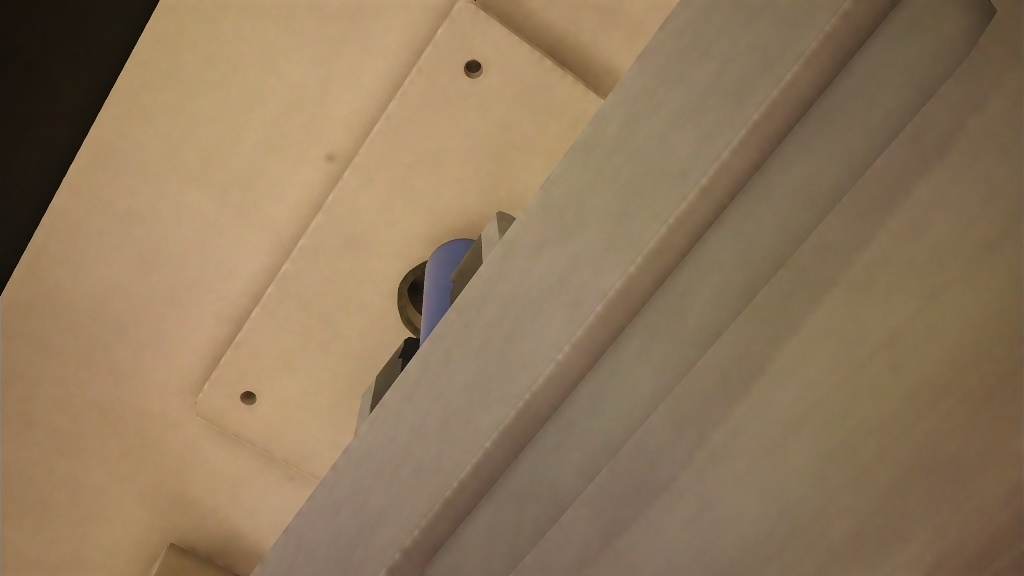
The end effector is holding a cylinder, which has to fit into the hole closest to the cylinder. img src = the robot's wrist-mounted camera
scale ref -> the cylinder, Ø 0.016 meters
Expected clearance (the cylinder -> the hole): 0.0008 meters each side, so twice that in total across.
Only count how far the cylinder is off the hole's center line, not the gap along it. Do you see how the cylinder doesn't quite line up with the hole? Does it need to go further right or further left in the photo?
It needs to go further left.
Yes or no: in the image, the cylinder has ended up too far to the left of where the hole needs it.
No
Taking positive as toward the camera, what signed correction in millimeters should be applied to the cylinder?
-10 mm
